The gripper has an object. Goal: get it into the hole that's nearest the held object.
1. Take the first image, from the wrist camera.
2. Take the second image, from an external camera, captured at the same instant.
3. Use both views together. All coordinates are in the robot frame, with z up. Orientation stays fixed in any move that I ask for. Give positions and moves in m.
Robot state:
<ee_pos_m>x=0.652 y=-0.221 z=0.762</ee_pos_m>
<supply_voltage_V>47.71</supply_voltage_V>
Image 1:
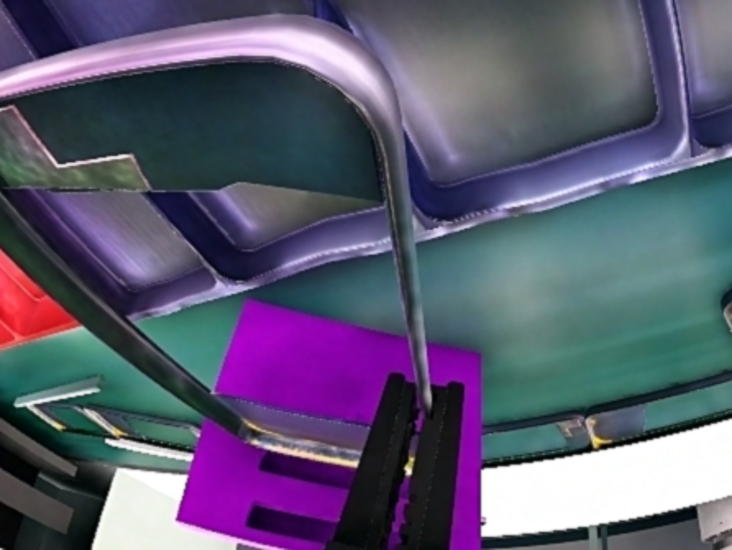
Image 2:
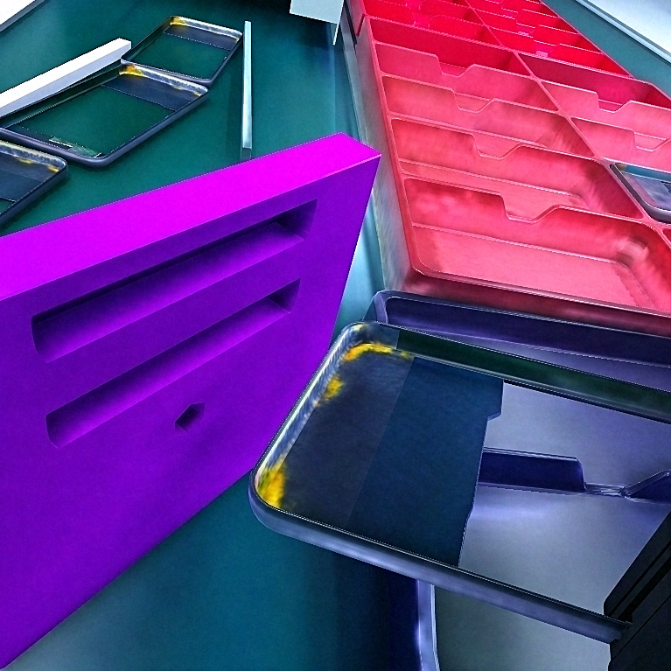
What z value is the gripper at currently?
0.762 m
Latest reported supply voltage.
47.71 V
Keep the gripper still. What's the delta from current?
x=0.000 y=0.000 z=0.000
